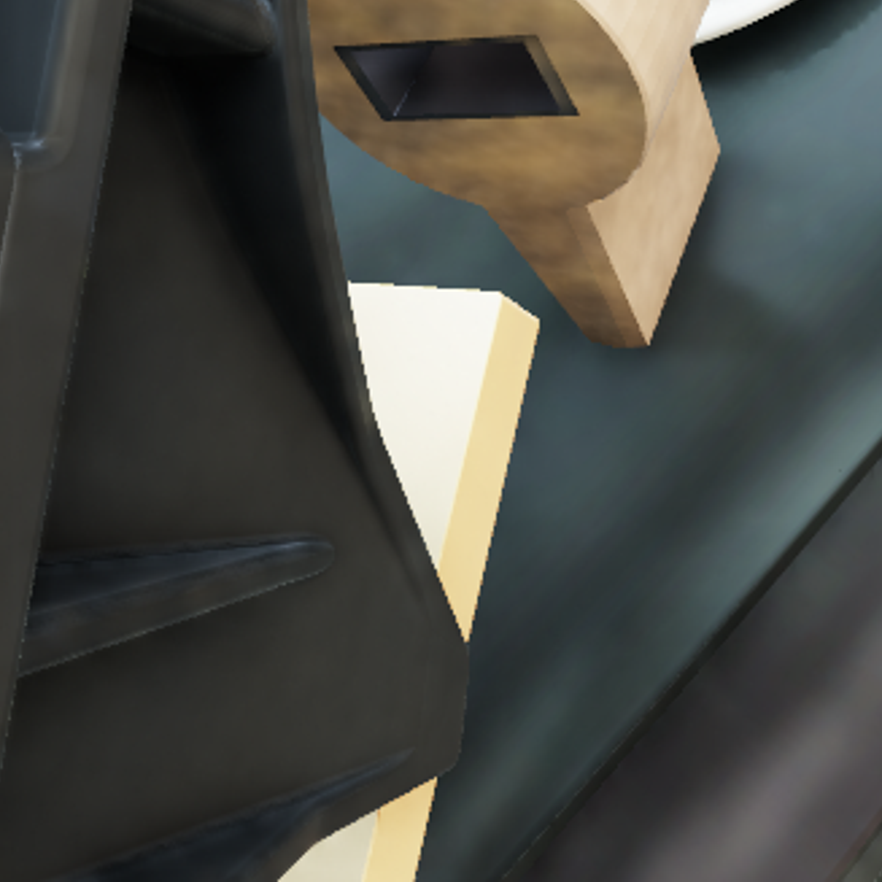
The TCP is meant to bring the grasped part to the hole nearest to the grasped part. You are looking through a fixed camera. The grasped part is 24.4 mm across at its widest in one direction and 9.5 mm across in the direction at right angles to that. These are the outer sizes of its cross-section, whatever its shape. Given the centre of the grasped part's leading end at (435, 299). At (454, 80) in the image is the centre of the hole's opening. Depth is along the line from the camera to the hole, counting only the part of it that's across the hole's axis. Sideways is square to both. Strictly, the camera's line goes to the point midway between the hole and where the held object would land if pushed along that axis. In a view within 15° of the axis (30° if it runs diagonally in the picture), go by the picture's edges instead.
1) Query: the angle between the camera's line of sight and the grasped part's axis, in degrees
76
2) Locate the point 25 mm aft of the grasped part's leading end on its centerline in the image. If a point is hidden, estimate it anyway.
(381, 507)
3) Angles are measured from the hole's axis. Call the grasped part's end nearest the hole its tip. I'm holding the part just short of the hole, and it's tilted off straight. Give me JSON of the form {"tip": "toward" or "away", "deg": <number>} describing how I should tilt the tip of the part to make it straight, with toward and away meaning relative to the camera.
{"tip": "away", "deg": 14}
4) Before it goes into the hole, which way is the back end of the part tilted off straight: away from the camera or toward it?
The back end is tilted 14° away from the camera.
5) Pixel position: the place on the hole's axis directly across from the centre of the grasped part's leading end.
(361, 245)
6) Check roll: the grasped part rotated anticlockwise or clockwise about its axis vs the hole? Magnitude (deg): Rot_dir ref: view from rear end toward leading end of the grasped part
2° clockwise
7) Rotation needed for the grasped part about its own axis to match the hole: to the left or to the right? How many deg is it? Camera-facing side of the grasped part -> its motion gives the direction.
2° left
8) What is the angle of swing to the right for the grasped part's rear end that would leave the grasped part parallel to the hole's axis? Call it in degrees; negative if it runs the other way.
-12
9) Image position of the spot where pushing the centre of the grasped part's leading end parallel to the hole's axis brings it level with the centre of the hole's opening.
(518, 134)
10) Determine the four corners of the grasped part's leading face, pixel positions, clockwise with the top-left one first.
(330, 281), (503, 291), (541, 317), (374, 305)
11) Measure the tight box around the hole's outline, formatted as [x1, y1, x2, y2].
[349, 41, 561, 115]
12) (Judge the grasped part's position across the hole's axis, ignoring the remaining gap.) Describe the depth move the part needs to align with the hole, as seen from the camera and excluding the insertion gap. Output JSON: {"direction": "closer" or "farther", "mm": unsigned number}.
{"direction": "closer", "mm": 3.9}
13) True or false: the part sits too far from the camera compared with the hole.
True
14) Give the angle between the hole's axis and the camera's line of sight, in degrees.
53
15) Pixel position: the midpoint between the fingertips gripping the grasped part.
(350, 678)
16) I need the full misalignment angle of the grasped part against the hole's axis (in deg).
18
